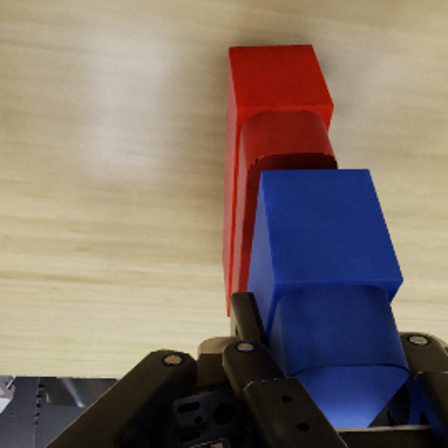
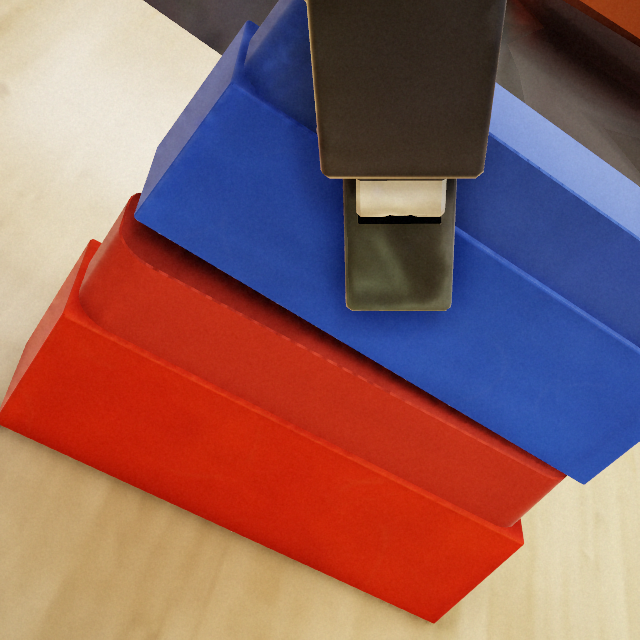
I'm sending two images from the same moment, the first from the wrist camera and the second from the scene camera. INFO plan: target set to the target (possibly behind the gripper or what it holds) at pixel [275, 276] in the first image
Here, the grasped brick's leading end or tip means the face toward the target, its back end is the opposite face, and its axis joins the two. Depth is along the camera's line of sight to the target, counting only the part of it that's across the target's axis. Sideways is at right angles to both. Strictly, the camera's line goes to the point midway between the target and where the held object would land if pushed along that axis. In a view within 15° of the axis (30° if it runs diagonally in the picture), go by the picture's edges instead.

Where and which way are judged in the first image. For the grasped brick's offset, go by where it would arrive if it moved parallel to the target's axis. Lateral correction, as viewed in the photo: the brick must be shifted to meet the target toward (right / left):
Left
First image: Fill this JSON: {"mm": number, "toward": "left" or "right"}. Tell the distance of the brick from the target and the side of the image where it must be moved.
{"mm": 4, "toward": "left"}
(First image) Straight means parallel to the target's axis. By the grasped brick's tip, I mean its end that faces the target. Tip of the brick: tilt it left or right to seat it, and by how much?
Left by 1.8°
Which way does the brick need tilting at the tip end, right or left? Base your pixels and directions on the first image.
Left
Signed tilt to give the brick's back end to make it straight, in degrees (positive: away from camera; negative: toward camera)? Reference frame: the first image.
-2.3°
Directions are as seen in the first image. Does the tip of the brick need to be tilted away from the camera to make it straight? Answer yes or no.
yes
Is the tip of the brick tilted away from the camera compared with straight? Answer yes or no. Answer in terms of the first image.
no
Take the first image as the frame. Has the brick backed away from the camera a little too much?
Yes
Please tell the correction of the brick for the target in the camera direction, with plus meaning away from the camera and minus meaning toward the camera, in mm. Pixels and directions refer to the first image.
-3 mm
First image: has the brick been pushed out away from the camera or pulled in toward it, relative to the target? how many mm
pushed out away from the camera, 3 mm
